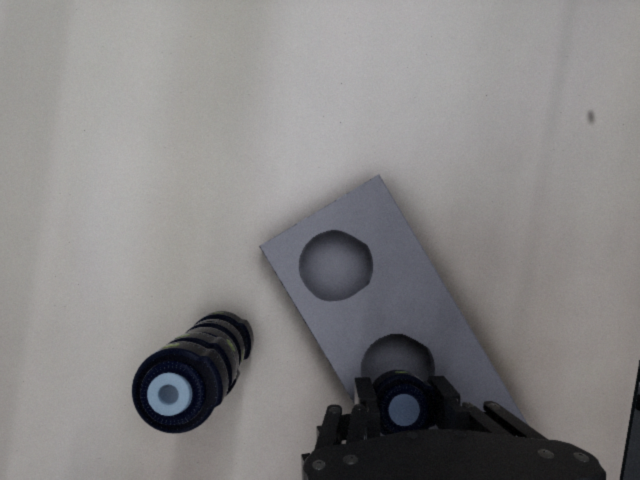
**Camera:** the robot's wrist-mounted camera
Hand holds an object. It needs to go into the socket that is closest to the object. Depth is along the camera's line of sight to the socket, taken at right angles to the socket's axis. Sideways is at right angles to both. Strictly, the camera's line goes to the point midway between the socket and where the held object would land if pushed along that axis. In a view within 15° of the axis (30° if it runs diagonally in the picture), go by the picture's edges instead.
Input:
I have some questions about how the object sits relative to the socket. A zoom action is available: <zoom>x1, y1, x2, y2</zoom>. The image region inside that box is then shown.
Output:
<zoom>320, 290, 500, 470</zoom>
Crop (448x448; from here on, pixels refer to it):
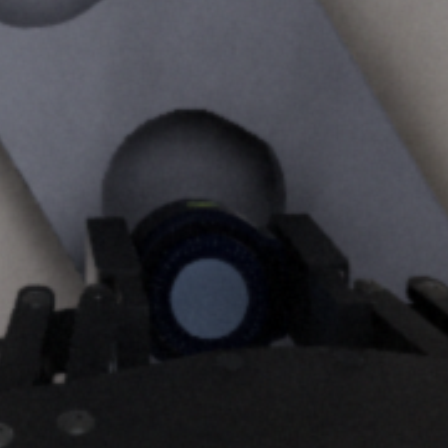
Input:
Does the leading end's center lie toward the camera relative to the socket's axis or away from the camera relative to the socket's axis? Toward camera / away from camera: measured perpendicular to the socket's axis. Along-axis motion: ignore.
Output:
away
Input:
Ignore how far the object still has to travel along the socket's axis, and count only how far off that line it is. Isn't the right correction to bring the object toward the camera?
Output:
Yes
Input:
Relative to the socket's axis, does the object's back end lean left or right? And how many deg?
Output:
right, 3 degrees
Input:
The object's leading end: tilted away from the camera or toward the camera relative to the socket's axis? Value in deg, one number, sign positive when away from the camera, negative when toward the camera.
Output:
4
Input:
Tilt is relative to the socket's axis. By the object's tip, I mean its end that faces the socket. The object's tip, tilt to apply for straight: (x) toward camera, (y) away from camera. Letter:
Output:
x
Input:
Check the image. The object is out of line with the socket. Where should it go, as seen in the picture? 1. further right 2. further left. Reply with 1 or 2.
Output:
1
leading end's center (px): [199, 276]
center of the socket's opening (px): [194, 197]
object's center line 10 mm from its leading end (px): [211, 294]
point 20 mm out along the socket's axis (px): [216, 235]
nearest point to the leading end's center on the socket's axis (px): [201, 209]
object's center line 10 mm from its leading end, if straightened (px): [210, 299]
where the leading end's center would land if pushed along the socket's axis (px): [192, 261]
